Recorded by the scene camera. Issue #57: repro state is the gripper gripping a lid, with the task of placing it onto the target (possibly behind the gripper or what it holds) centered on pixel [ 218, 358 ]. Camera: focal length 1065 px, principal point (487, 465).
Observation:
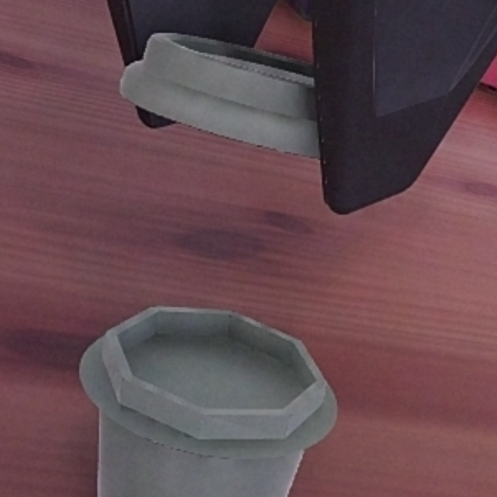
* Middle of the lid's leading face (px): (270, 126)
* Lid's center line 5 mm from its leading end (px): (277, 85)
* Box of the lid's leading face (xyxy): [120, 86, 409, 167]
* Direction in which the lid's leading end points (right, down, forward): [-0.25, 0.89, 0.38]
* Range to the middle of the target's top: 15.4 cm
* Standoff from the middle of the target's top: 33 mm
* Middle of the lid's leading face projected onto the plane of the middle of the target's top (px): (225, 351)

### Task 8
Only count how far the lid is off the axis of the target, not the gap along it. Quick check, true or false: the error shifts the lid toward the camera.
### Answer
False

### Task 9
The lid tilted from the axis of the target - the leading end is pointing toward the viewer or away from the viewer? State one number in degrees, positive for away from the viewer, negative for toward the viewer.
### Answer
-9

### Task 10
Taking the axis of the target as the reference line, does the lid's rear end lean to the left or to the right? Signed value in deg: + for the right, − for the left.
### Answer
-1

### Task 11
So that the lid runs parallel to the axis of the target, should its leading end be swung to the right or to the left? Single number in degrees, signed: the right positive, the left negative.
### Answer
-1
